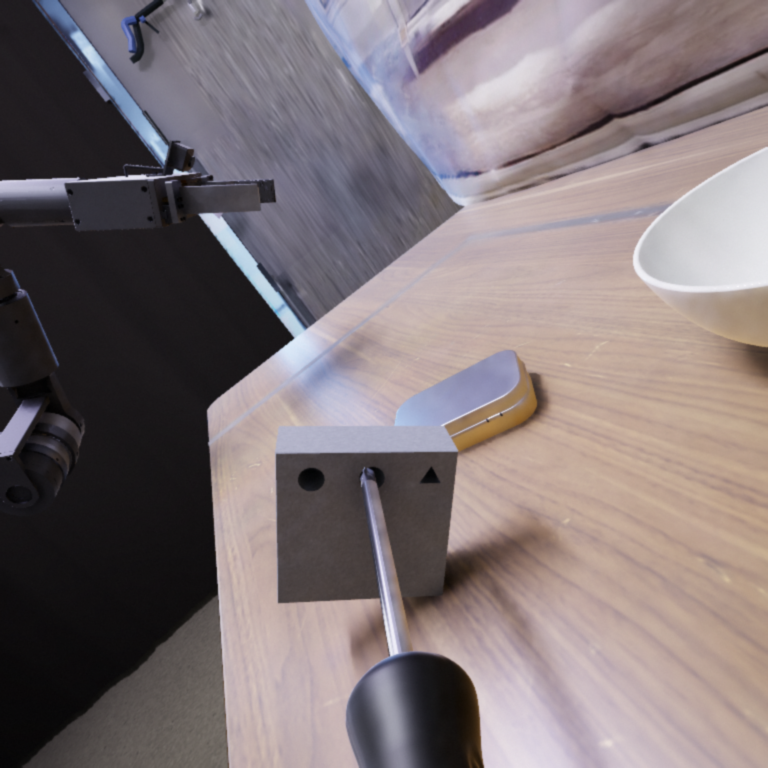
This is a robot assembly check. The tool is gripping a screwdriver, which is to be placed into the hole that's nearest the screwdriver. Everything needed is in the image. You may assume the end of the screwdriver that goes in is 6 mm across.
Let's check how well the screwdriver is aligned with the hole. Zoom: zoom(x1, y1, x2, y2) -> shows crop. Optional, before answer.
zoom(310, 410, 410, 510)
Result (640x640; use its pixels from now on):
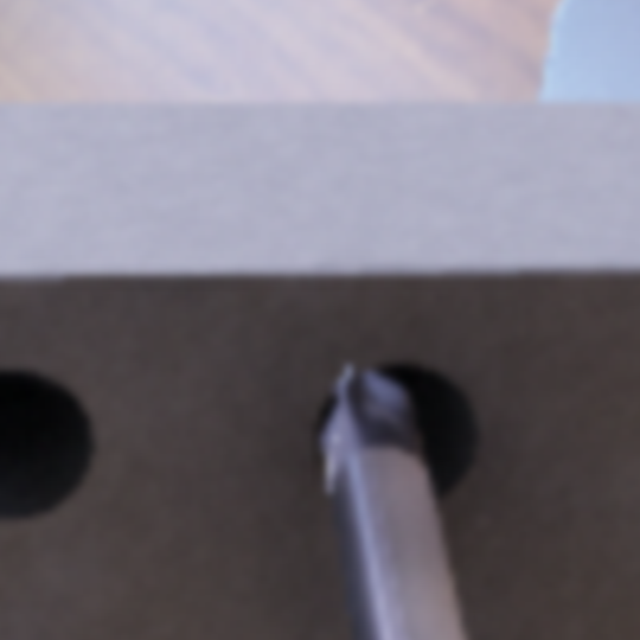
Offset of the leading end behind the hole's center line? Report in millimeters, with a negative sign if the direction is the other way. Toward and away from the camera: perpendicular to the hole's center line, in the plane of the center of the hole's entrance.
-8
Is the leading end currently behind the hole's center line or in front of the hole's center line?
in front
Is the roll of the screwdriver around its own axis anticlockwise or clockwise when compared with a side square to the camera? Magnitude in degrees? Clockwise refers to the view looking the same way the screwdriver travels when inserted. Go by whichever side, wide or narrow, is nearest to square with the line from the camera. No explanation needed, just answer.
clockwise, 23°
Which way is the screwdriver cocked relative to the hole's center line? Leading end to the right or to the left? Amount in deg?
0°
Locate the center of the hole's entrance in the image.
(395, 439)
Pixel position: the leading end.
(359, 378)
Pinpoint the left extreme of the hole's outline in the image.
(313, 457)
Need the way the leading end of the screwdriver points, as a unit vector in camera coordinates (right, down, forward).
[-0.12, -0.33, 0.94]
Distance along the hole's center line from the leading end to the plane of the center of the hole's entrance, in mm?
5 mm
